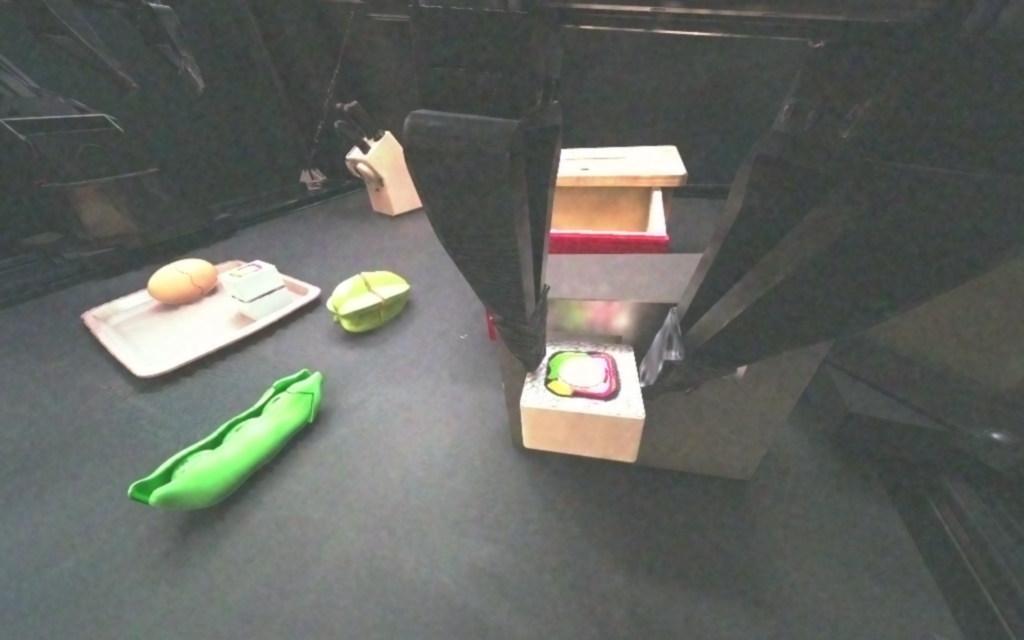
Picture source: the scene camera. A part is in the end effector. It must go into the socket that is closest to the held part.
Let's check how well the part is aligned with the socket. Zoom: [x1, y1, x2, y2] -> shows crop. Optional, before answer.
[440, 270, 700, 530]
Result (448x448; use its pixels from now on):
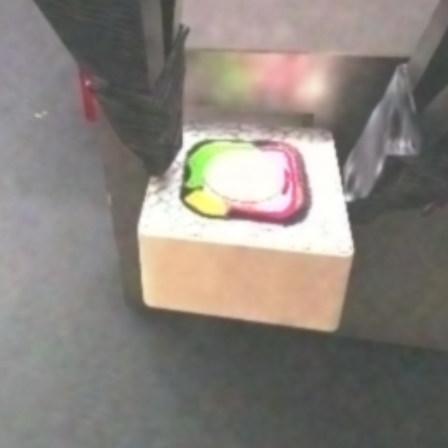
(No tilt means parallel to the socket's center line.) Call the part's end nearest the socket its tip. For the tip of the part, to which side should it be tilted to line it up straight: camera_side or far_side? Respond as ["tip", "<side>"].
["tip", "camera_side"]
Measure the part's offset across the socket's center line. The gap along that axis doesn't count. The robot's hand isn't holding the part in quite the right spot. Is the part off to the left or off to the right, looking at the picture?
It's off to the right.
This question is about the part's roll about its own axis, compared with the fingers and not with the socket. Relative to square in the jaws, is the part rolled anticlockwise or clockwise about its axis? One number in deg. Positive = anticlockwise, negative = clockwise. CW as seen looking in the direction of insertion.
+9
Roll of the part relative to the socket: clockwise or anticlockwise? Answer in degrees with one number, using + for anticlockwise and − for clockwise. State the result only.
-1
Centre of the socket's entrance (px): (225, 145)
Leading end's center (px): (244, 158)
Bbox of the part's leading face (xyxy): [165, 117, 331, 198]
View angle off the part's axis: 39°
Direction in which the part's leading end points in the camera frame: [0.22, -0.52, 0.83]
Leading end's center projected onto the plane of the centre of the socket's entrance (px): (244, 151)
